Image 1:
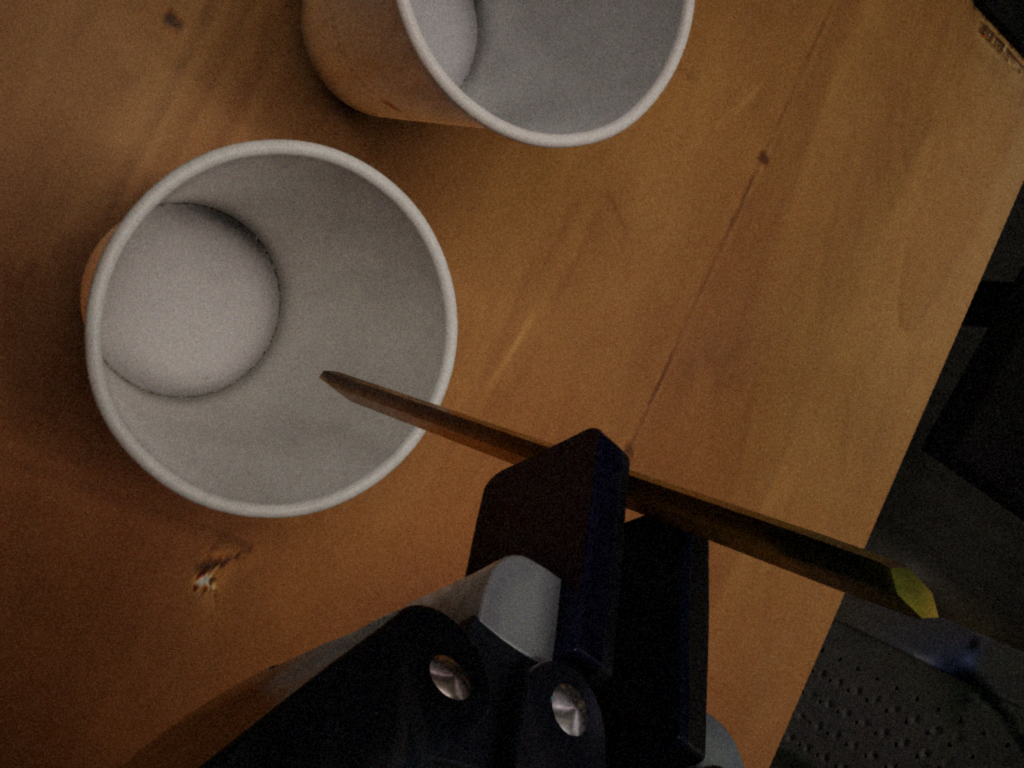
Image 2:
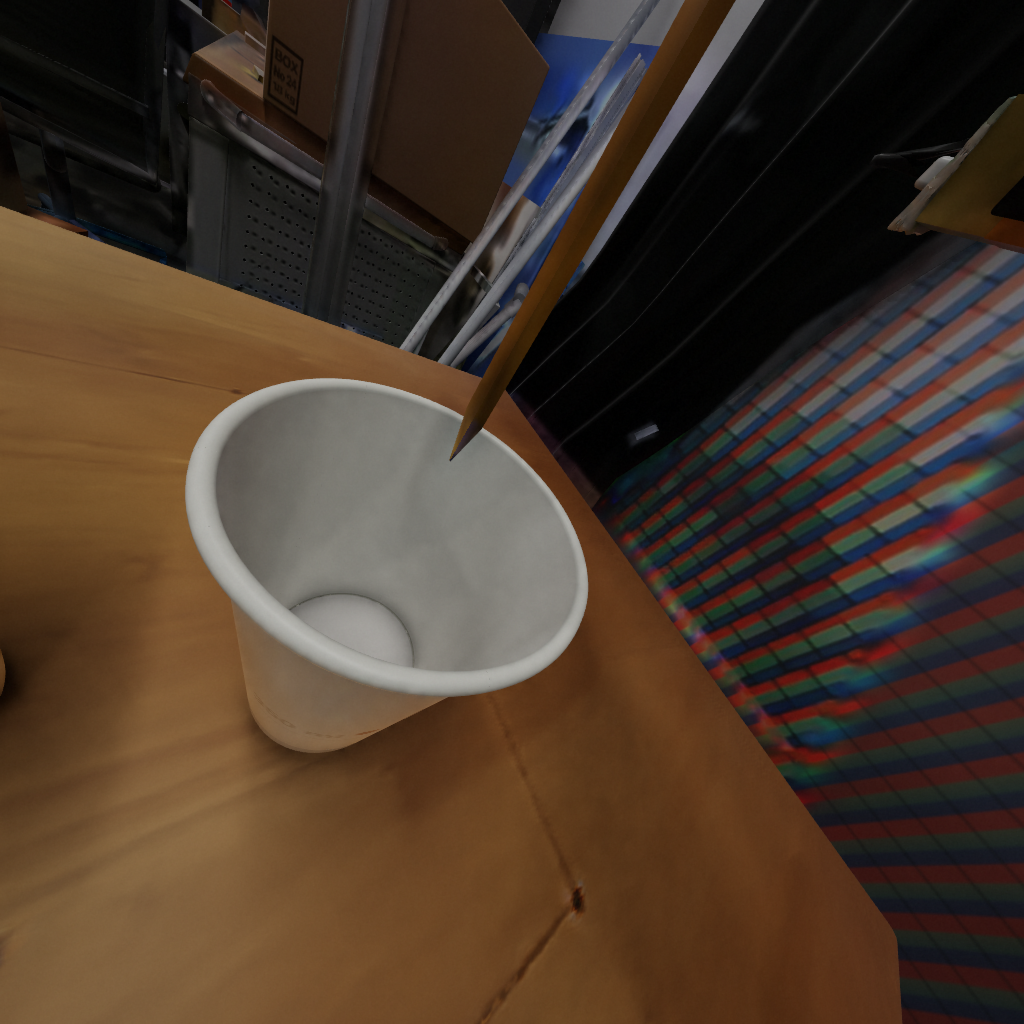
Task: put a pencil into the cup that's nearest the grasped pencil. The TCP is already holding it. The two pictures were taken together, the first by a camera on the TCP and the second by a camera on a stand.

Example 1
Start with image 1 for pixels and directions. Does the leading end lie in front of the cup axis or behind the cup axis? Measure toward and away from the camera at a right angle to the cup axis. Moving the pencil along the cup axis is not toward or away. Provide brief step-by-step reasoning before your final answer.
Image 1: leading end at [320, 378], cup at [288, 334]
Image 2: leading end at [449, 460], cup at [443, 493]
Let g be the gap along the axis, d the offset away from image 1's camera, and s the offset downward in image 1
s ≈ 7.1 mm
In image 1 it looks 10.2 mm out along the axis: 0.33 g + 0.94 d - 0.04 s = 10.2
In image 2 it looks 8.5 mm out along the axis: 0.79 g + 0.41 d + 0.46 s = 8.5
Solving: g = 1.0 mm, d = 10.8 mm
Answer: Behind
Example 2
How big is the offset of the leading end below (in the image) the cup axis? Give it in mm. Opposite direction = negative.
7.1
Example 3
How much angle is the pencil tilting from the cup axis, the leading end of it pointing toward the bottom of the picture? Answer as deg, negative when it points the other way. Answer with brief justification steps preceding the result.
Leading end at [320, 378]
50 mm back along its center line: [408, 409]
If it were straight, that would be at [406, 411]
The difference has a component of 2.3 px toward the top of the picture
At about 5.03 px/mm, that's 2.3 / 5.03 = 0.5 mm
Its back end leans asin(0.5 / 50) = 1° that way, so its leading end points toward the bottom of the picture
Answer: 1
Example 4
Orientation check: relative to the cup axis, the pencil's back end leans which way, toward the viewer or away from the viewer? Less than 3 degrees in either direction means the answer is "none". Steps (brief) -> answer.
Leading end at [320, 378]
50 mm back along its center line: [408, 409]
If it were straight, that would be at [406, 411]
The difference has a component of 1.5 px away from the viewer
At about 4.53 px/mm, that's 1.5 / 4.53 = 0.3 mm
Its back end leans asin(0.3 / 50) = 0° that way
Answer: none
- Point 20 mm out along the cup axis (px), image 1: [317, 343]
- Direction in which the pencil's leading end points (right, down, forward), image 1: [-0.50, -0.13, 0.86]
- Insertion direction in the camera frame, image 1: [-0.49, -0.14, 0.86]
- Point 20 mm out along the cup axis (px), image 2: [483, 429]
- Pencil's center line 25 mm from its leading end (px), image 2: [495, 379]
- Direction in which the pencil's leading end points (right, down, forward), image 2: [-0.52, 0.65, 0.56]
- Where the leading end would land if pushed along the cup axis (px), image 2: [448, 463]
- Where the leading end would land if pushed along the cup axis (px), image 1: [318, 377]
